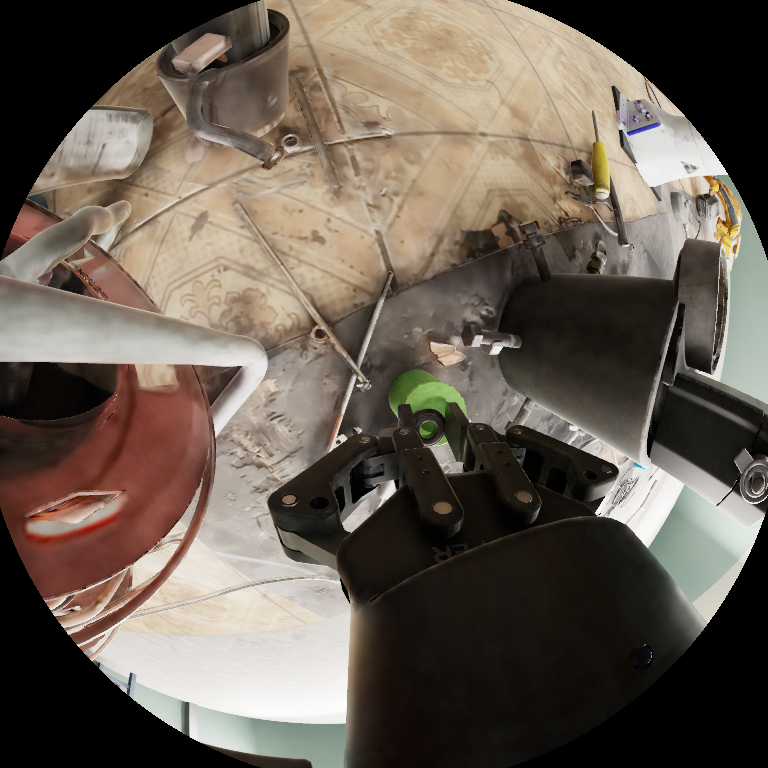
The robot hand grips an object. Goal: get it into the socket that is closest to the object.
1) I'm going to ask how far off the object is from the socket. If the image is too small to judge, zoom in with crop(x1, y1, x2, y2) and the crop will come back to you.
crop(390, 370, 490, 470)
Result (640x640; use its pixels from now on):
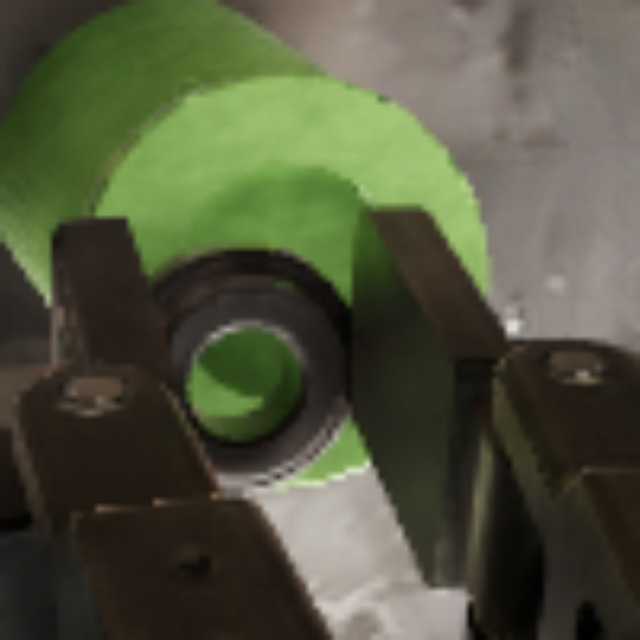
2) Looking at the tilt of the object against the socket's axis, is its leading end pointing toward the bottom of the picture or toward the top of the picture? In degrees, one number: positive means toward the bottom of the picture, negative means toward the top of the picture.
-4
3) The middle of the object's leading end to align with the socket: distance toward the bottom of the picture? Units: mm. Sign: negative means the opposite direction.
-6.3
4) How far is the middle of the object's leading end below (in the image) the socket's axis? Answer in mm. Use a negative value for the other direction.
6.3
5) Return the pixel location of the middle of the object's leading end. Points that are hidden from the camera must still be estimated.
(229, 361)
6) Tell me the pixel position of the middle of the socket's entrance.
(287, 283)
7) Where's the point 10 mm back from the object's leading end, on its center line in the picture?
(246, 385)
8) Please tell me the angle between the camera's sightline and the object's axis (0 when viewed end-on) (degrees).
16
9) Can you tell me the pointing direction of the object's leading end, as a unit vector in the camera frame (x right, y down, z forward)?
[-0.02, -0.07, 1.00]
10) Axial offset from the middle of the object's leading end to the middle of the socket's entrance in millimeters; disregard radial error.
Unclear from nearly end-on: about 0 to 18 mm. A side view would help.
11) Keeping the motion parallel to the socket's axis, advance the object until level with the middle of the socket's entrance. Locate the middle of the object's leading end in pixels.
(213, 342)
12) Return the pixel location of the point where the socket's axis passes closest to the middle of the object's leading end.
(307, 299)
